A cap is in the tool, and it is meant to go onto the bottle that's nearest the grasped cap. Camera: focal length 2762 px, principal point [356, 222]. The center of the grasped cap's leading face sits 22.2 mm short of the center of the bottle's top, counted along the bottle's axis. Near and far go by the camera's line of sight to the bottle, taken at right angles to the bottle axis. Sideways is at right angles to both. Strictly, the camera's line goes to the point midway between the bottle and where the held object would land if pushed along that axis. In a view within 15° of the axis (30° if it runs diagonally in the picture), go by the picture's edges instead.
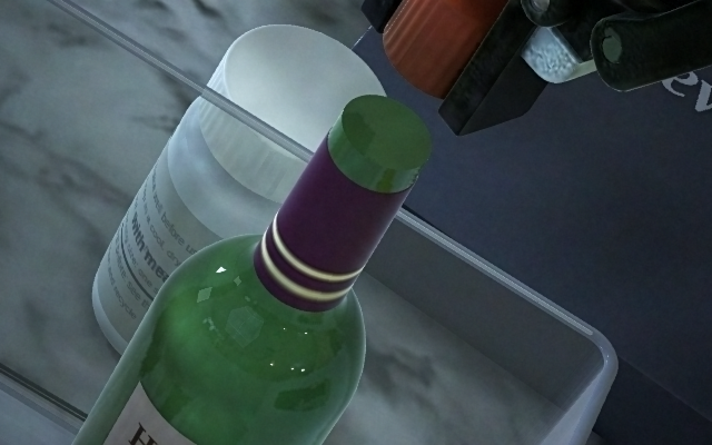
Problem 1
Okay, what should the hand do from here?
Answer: Tilt the cap's back end 2° left and 3° towards the camera, pivoting on its leading end. Shift the cap 2 mm towards the camera. Then guide it straight on.
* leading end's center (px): [434, 57]
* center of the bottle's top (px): [387, 131]
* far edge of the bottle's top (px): [404, 104]
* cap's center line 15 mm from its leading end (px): [468, 8]
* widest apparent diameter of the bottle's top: 98 px
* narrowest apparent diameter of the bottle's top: 65 px
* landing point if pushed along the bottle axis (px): [391, 127]
